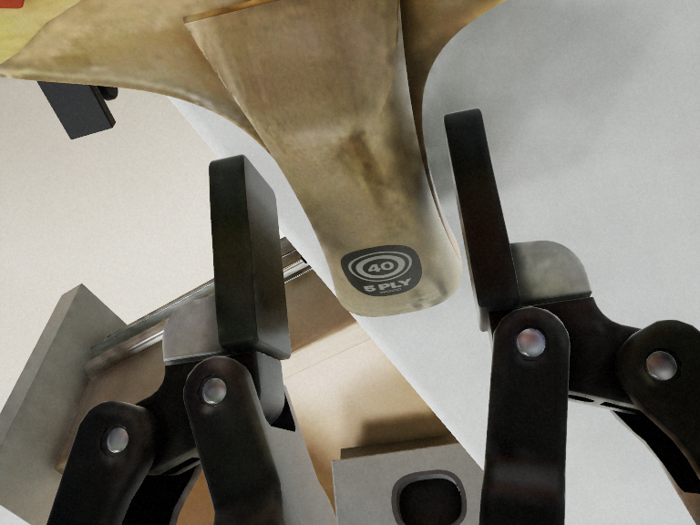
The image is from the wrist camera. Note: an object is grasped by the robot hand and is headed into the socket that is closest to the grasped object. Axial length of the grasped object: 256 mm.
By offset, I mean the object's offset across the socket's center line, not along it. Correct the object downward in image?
Yes
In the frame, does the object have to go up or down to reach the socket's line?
It has to go down in the frame.
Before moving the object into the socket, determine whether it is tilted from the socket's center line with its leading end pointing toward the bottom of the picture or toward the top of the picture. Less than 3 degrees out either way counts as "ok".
ok
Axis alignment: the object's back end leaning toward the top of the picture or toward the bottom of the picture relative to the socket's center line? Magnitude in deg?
down, 1 degree
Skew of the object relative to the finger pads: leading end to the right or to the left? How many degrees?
left, 2 degrees
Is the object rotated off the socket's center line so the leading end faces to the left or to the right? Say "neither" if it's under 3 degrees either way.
neither
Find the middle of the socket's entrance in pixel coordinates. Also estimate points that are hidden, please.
(428, 501)
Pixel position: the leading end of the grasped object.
(396, 269)
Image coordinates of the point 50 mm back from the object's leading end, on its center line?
(366, 171)
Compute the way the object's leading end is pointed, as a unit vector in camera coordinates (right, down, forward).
[0.18, 0.39, 0.90]
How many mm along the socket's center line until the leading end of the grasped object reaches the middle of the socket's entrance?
Can't tell exactly when looking along the axis: roughly 276 to 324 mm. A look from the side would help.
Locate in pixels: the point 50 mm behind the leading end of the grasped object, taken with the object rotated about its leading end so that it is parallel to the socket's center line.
(368, 166)
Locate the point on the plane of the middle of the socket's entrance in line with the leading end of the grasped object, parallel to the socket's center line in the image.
(447, 459)
